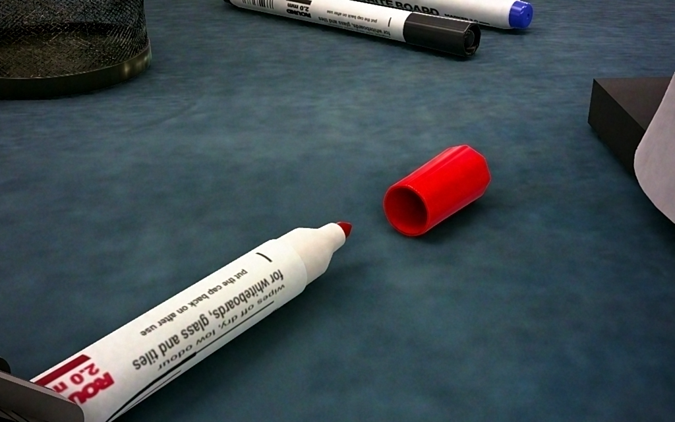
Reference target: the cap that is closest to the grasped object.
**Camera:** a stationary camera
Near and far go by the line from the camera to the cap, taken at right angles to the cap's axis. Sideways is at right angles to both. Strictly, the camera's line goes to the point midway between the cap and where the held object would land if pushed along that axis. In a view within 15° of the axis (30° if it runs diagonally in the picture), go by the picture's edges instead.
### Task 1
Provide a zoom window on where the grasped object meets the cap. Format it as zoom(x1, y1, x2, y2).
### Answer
zoom(250, 100, 470, 320)
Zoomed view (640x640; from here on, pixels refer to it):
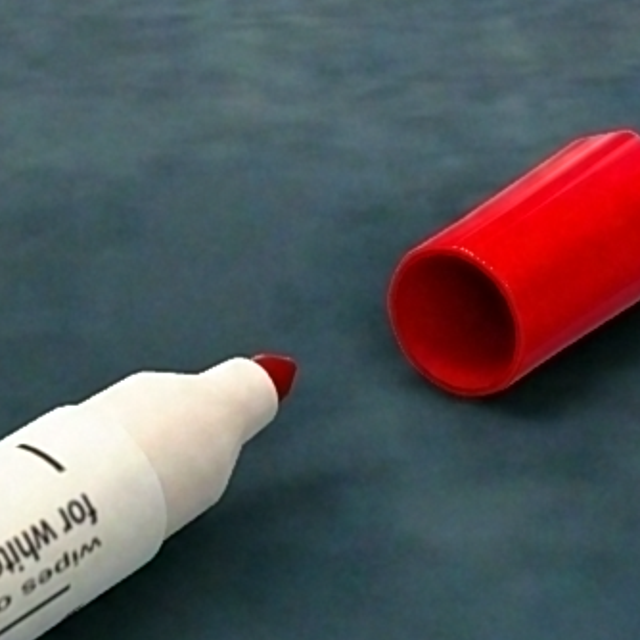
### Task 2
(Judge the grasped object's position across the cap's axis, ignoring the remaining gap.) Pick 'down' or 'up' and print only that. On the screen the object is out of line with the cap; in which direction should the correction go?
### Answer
down
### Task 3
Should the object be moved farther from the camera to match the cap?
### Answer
No
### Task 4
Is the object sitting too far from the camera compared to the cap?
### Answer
Yes
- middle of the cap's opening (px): (454, 321)
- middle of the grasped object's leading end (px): (289, 366)
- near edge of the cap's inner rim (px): (501, 292)
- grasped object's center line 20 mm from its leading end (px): (146, 457)
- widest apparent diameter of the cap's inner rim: 144 px
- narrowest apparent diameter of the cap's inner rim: 108 px
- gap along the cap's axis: 18.5 mm
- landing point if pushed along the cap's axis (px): (408, 291)
